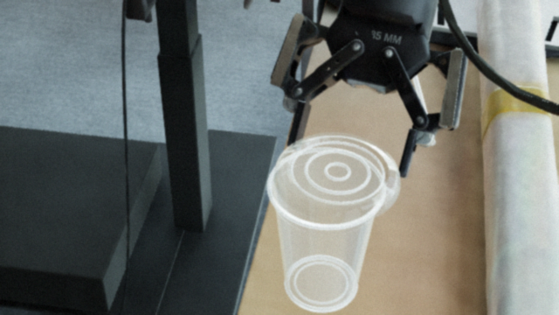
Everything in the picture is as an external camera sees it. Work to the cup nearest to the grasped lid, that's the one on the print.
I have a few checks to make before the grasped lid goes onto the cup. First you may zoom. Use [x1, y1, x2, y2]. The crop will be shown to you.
[190, 0, 450, 260]
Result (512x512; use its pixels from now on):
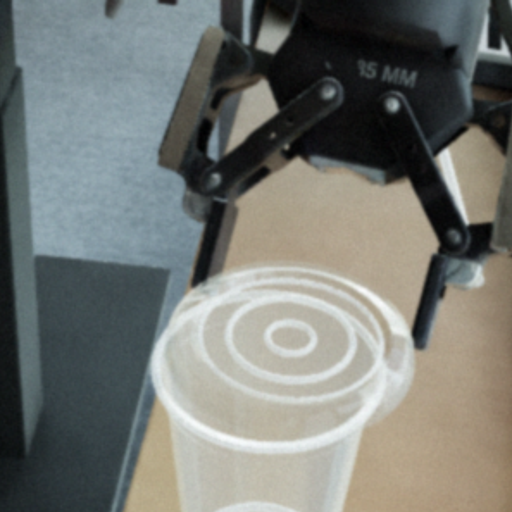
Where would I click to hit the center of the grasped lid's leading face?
[289, 353]
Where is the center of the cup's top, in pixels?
[268, 364]
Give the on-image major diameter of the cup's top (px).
235 px
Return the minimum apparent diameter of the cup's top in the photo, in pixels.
158 px
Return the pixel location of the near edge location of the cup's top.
[263, 448]
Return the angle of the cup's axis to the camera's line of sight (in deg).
47°
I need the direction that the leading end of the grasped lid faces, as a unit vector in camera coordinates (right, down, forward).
[-0.03, 0.76, 0.64]
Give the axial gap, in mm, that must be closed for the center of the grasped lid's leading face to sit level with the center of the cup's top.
14 mm
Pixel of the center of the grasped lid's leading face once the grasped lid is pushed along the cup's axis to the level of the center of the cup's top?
[287, 379]
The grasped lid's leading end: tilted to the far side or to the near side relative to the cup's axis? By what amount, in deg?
near side, 1°
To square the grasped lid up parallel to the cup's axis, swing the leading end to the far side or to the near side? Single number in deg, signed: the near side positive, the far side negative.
-1
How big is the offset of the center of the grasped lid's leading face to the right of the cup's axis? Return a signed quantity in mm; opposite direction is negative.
8
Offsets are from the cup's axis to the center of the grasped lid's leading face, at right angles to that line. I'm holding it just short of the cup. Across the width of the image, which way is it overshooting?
To the right.
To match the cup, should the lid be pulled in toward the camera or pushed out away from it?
Pushed out
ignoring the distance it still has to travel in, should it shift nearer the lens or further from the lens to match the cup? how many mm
further from the lens, 8 mm
